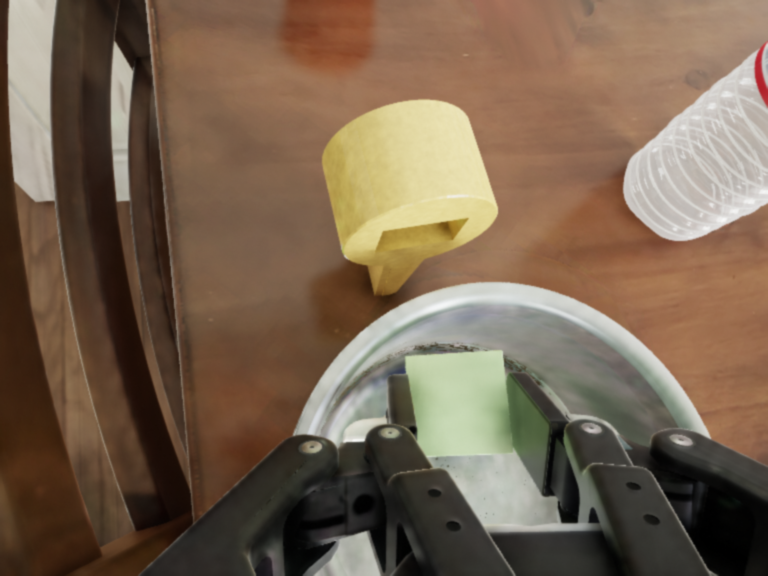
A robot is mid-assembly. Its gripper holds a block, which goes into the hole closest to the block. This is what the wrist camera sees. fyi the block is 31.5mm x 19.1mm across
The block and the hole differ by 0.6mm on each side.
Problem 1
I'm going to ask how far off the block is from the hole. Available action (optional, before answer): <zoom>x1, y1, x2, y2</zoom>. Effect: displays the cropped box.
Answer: <zoom>220, 110, 630, 520</zoom>
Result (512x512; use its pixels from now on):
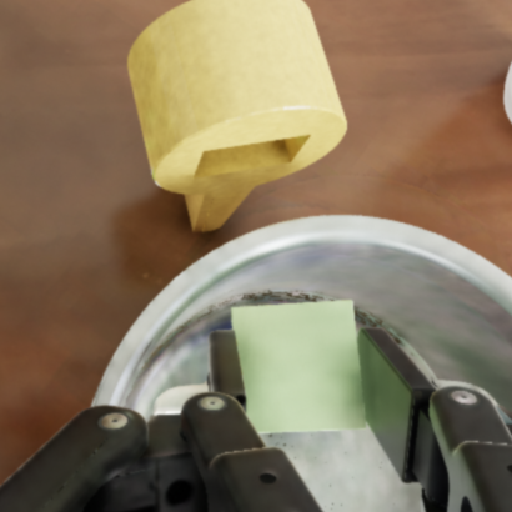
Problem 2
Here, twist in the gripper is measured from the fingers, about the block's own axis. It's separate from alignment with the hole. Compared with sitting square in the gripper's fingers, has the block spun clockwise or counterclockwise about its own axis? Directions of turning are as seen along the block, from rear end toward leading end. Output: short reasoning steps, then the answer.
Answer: Across its leading end, its midline runs from [234, 311] to [350, 304]
Square in the fingers, that would run from [234, 310] to [348, 306]
So it's rolled about 12° counterclockwise
=> Counterclockwise
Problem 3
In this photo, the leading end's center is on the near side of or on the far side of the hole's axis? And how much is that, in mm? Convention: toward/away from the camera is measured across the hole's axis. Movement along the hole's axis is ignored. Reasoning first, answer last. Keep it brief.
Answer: Leading end at [291, 308], hole at [250, 157]
Gap along the axis ≈ 46.6 mm
Pushed straight in, it lands at [249, 154]
Its miss has a component of 3.1 px to the near side
Scale that way ≈ 1.17 px/mm
Offset = 3.1 / 1.17 = 2.6 mm
=> 2.6 mm to the near side
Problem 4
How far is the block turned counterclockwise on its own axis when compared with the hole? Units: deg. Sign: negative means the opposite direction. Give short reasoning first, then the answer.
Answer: Across its leading end, its midline runs from [234, 311] to [350, 304]
Matched to the hole, that would run from [235, 309] to [346, 307]
So it's rolled about 19° counterclockwise
=> 19
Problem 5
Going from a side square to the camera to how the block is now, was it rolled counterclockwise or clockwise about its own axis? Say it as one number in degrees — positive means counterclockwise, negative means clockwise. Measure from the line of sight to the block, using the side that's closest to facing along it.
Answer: 1
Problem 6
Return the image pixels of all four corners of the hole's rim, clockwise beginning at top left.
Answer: [203, 151], [311, 134], [290, 162], [192, 178]
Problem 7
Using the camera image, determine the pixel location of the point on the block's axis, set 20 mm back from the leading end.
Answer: [298, 383]
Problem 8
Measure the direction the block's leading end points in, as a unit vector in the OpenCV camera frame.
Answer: [-0.04, -0.96, 0.27]
